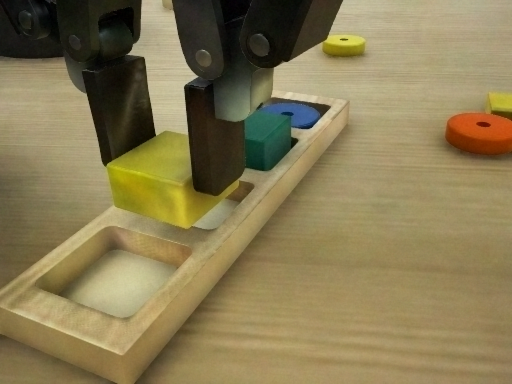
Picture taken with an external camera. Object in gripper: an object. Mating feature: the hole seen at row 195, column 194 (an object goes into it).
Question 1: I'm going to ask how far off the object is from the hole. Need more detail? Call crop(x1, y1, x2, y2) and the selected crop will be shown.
crop(20, 104, 300, 384)
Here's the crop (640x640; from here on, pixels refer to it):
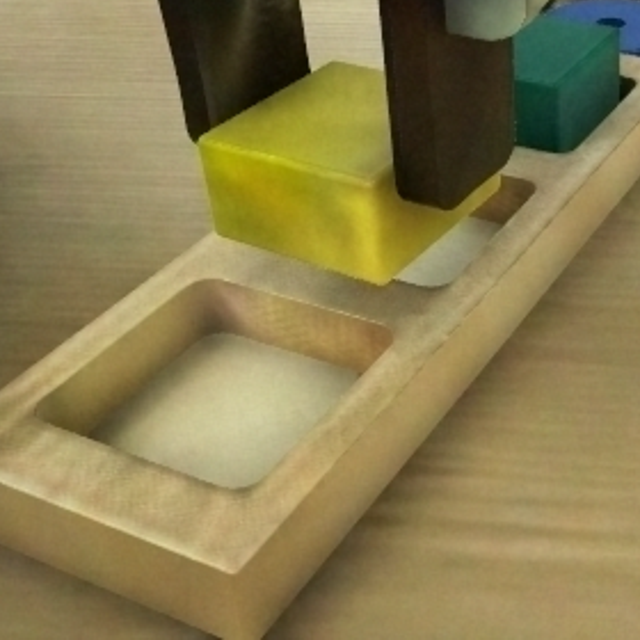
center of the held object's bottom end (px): (362, 212)
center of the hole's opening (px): (399, 209)
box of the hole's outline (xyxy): [243, 143, 545, 291]
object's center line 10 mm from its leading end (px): (355, 155)
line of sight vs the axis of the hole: 60°
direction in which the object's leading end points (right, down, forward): [0.04, 0.87, 0.49]
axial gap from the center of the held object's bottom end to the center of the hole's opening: 16.1 mm
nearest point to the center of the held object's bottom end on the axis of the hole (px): (392, 130)
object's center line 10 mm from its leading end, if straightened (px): (355, 155)
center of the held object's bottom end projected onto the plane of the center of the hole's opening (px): (372, 297)
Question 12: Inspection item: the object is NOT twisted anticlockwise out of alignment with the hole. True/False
True
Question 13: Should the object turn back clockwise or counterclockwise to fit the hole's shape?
counterclockwise
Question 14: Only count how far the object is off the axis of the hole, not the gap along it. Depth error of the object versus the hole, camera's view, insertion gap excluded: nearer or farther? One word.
nearer
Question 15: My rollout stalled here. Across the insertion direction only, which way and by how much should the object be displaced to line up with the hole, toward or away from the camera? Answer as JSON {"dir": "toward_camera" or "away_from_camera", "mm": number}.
{"dir": "away_from_camera", "mm": 27.2}
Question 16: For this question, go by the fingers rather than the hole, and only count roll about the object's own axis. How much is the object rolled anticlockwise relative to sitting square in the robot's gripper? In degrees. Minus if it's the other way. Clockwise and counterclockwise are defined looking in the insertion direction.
0
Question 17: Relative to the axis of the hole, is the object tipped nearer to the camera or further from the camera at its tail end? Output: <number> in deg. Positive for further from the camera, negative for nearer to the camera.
1
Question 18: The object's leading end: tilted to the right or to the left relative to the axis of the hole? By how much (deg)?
right, 1°
